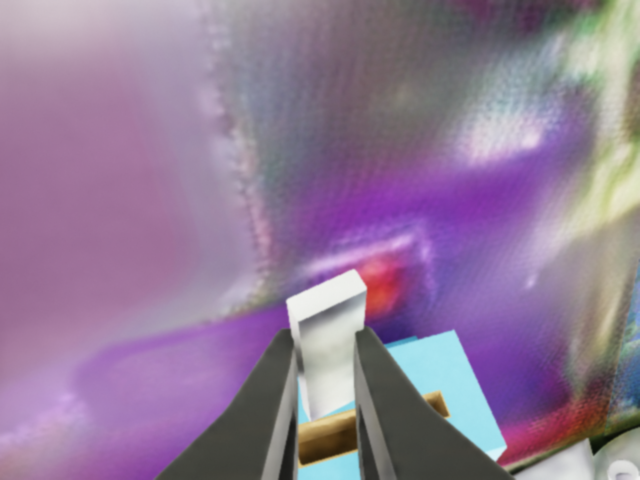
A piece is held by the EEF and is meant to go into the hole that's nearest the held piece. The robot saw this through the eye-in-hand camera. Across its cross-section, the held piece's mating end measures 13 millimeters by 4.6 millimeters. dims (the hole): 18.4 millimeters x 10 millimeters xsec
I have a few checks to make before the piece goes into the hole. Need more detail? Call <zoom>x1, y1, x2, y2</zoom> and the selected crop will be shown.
<zoom>250, 270, 460, 480</zoom>
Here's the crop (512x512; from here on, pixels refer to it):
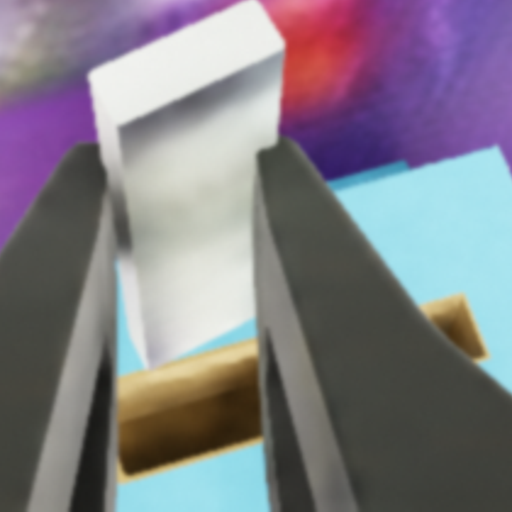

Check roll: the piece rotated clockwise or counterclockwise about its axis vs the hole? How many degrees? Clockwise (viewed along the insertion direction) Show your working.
Across its leading end, its midline runs from (137, 351) to (252, 292)
Matched to the hole, that would run from (132, 339) to (257, 304)
So it's rolled about 11° counterclockwise
So: counterclockwise, 11°

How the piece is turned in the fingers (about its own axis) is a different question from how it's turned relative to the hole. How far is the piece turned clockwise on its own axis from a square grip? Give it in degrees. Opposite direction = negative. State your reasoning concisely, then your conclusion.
Across its leading end, its midline runs from (137, 351) to (252, 292)
Square in the fingers, that would run from (130, 323) to (260, 320)
So it's rolled about 26° counterclockwise
So: -26

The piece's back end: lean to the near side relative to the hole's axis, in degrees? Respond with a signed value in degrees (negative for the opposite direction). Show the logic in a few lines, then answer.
If it were straight, the piece would be seen about 19° from end-on
It's seen about 18° from end-on
Its back end leans 19 - 18 = 1° to the near side, so its leading end points to the far side
So: 1

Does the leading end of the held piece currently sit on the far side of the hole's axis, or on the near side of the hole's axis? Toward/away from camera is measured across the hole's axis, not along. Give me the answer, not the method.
far side

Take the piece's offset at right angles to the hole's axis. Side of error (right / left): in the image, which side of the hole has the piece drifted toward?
Right

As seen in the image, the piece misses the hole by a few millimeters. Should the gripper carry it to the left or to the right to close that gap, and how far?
To the left, 0.9 mm

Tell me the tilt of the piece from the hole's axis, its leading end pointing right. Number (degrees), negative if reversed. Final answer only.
-1

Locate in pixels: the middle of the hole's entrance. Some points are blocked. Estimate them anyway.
(194, 407)

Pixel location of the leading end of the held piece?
(195, 321)

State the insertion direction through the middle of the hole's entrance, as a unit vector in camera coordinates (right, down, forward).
[0.04, 0.57, 0.82]

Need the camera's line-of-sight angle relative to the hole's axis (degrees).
16°

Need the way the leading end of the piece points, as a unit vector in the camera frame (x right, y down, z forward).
[0.02, 0.56, 0.83]

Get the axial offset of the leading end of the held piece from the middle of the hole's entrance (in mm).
17.7 mm

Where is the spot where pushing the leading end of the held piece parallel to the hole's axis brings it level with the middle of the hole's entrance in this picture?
(199, 376)
